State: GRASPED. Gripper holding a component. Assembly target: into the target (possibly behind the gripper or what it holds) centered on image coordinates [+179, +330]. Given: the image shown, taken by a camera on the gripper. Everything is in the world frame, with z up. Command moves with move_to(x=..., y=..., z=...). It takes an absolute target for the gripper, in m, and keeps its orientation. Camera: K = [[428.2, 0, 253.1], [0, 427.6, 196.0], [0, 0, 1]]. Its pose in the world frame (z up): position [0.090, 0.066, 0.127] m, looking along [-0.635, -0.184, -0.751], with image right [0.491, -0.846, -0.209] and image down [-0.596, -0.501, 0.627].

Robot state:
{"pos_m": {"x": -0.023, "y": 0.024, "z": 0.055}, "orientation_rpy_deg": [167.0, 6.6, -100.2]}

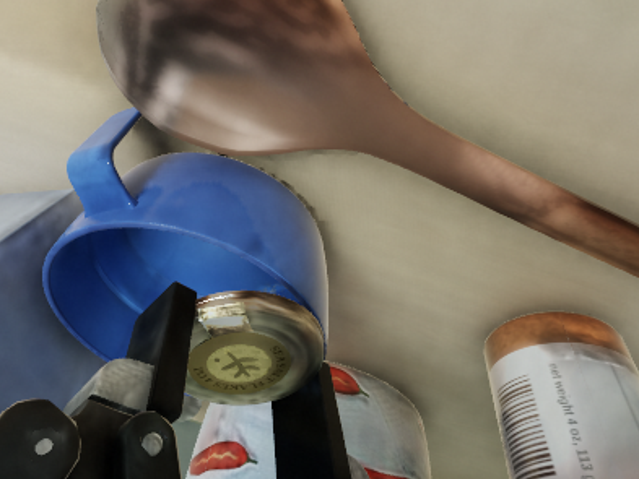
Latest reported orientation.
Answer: [167.0, 6.6, -100.2]
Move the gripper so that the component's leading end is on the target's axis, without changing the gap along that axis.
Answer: move_to(x=-0.057, y=0.036, z=0.055)
